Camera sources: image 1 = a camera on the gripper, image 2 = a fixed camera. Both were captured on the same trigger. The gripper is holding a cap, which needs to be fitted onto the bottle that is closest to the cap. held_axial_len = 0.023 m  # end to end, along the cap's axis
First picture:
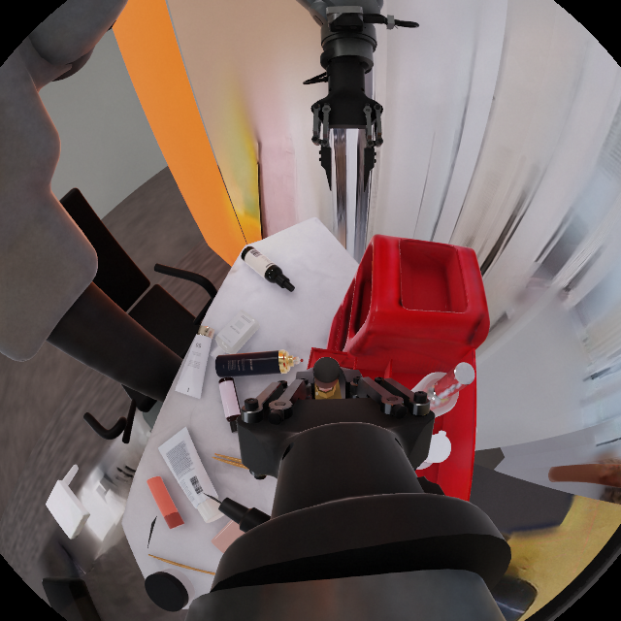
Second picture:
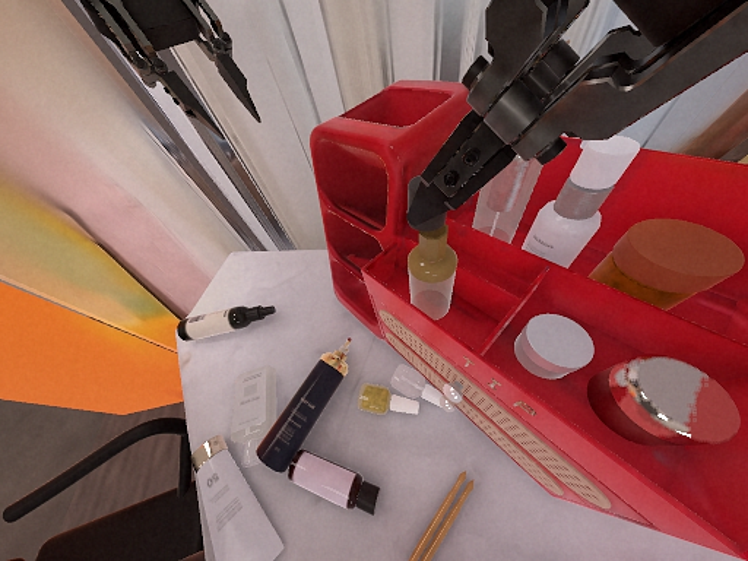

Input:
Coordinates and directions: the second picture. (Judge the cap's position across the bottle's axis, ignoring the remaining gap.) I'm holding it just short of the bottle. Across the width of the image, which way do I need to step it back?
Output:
To the right.

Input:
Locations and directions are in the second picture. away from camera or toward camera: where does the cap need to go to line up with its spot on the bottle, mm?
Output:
toward camera, 3 mm

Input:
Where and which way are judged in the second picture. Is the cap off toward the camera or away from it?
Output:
away

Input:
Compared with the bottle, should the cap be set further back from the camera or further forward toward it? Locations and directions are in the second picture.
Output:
Further forward
